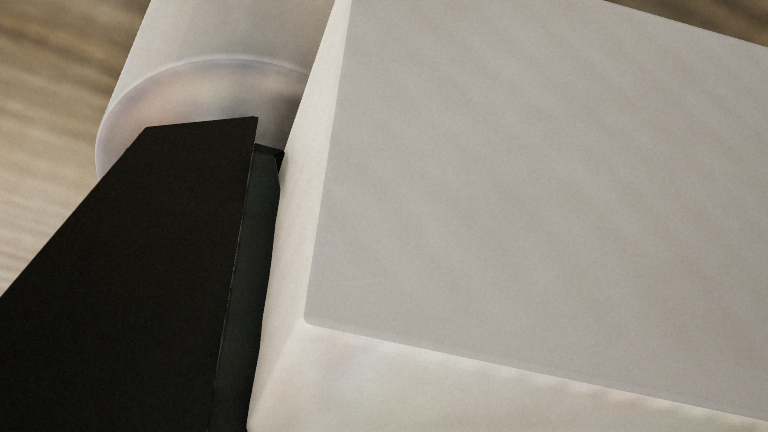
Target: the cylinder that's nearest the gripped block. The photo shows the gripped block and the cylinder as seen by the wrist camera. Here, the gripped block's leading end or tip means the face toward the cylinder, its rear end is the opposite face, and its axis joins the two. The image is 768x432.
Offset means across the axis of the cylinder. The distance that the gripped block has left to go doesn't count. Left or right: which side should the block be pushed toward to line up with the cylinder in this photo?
left
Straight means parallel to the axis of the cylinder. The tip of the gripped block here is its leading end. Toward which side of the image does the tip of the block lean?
Right
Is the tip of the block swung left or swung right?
It's swung right.
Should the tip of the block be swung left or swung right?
It should be swung left.
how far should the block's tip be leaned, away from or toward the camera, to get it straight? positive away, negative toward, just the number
+9°
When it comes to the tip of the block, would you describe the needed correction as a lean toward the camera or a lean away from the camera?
Away
